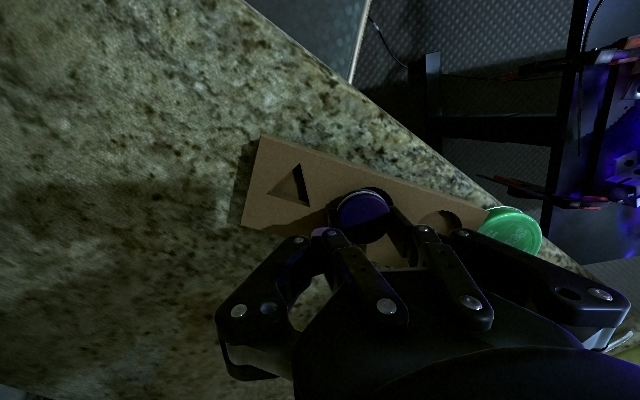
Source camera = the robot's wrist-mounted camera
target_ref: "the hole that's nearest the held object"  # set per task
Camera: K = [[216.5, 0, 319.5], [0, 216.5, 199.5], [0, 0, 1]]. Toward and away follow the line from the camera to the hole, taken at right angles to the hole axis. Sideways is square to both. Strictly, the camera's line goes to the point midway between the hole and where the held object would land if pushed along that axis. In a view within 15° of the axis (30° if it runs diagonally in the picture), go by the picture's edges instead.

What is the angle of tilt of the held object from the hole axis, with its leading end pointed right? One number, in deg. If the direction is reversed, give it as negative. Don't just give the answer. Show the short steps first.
Leading end at (360, 213)
10 mm back along its center line: (363, 218)
If it were straight, that would be at (363, 218)
The difference has a component of 0.0 px left
At about 1.37 px/mm, that's 0.0 / 1.37 = 0.0 mm
Its tail end leans asin(0.0 / 10) = 0° that way
Answer: 0
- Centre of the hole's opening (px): (367, 212)
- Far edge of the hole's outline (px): (378, 232)
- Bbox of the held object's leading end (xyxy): [334, 188, 386, 235]
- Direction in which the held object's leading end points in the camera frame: [-0.02, -0.34, 0.94]
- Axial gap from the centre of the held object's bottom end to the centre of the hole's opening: 0.6 mm
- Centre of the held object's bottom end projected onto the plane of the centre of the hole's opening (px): (360, 213)
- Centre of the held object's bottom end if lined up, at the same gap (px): (368, 212)
